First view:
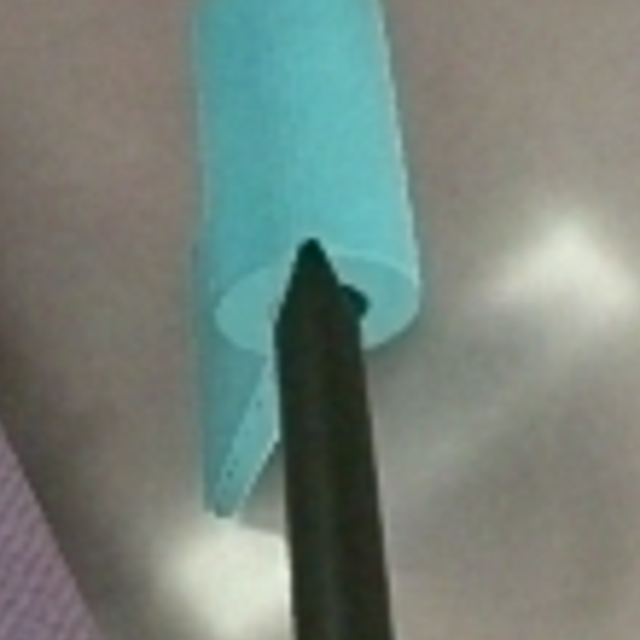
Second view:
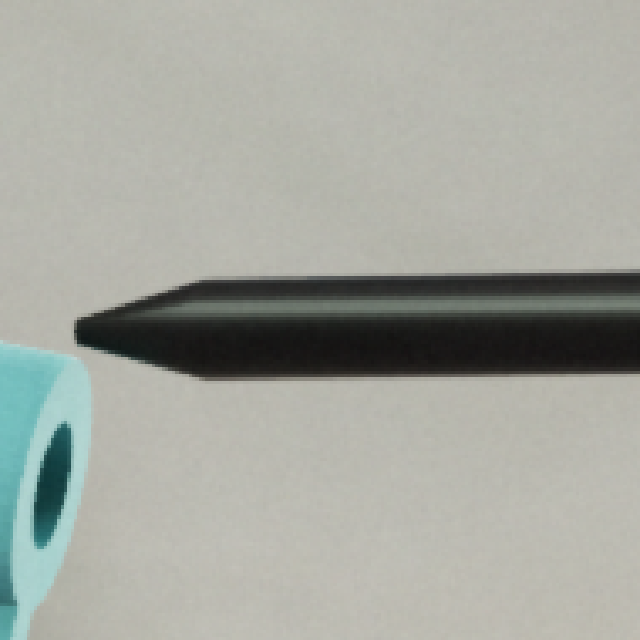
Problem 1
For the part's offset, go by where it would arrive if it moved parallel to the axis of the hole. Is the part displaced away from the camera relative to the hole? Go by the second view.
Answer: No

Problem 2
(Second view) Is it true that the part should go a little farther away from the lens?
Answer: Yes

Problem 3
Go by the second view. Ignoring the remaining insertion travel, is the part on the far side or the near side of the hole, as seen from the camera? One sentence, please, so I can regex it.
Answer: It is on the near side.

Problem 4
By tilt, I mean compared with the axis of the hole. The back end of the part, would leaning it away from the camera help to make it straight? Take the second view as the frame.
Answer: Yes

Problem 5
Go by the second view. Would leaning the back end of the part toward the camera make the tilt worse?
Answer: Yes

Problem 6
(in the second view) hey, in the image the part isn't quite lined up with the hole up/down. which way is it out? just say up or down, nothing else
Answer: up

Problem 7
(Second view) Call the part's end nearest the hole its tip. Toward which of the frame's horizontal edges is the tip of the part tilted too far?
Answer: Toward the bottom edge

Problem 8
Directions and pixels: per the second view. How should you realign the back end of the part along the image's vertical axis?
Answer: Tilt it down
